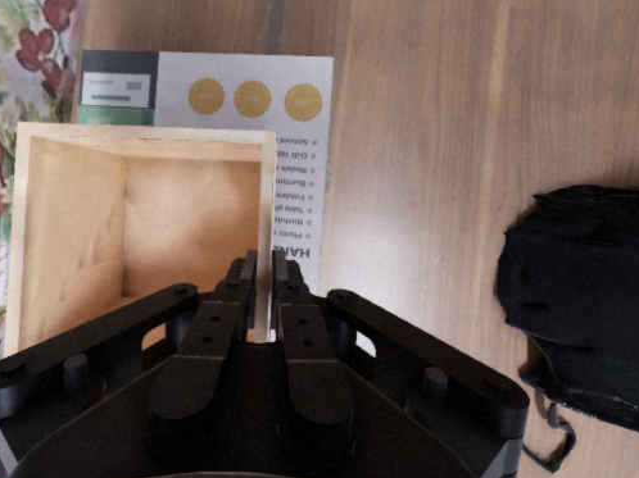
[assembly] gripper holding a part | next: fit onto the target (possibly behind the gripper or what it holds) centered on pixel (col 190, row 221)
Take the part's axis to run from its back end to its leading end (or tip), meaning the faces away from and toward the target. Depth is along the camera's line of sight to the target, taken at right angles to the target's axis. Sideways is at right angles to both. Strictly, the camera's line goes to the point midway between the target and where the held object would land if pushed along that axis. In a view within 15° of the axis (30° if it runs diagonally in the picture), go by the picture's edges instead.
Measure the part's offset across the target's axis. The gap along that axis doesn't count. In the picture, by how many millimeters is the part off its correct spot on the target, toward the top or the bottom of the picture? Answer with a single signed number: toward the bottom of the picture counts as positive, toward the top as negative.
+11.4 mm

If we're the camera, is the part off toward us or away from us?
toward us

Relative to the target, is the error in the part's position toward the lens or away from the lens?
Toward the lens

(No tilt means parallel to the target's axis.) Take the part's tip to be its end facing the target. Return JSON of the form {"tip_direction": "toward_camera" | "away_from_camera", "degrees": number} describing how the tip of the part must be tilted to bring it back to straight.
{"tip_direction": "toward_camera", "degrees": 4.3}

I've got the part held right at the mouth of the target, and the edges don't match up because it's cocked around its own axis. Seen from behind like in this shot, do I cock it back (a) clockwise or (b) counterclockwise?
a
